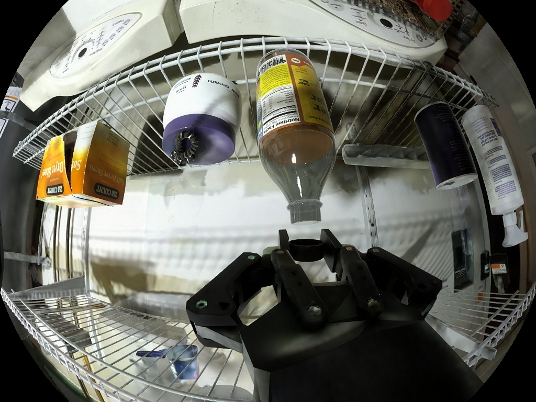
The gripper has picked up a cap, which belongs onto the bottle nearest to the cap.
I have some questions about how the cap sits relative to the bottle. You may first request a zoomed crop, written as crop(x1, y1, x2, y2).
crop(260, 180, 360, 280)
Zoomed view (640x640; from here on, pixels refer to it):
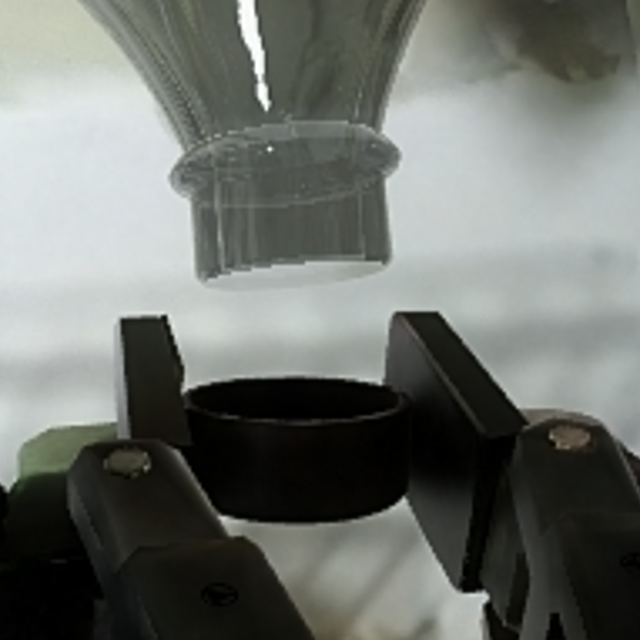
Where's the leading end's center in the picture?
(295, 397)
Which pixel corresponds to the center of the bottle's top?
(293, 277)
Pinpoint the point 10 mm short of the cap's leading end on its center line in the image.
(293, 473)
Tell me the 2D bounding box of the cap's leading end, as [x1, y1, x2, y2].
[177, 375, 412, 423]
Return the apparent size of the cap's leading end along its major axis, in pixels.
236
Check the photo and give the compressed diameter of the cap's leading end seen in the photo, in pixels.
48
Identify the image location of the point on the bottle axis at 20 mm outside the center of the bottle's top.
(305, 439)
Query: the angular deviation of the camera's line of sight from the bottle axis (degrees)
82
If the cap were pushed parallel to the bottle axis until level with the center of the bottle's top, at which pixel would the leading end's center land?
(287, 285)
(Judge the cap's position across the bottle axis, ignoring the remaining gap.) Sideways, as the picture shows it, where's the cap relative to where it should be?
Too far left
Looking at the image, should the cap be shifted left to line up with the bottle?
No
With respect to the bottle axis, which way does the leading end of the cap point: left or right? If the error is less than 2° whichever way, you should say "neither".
Right
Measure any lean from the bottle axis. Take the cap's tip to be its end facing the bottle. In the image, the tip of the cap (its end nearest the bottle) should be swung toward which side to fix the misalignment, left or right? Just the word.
left
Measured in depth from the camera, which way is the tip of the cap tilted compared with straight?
Toward the camera
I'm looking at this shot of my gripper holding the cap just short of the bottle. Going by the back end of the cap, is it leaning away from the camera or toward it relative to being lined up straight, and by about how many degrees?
Away from the camera, 14°
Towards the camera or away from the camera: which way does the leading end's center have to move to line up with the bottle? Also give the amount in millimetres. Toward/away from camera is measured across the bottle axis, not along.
Unclear from this view: somewhere between 15.0 mm towards and 2.0 mm towards. A closer look or another angle would help.
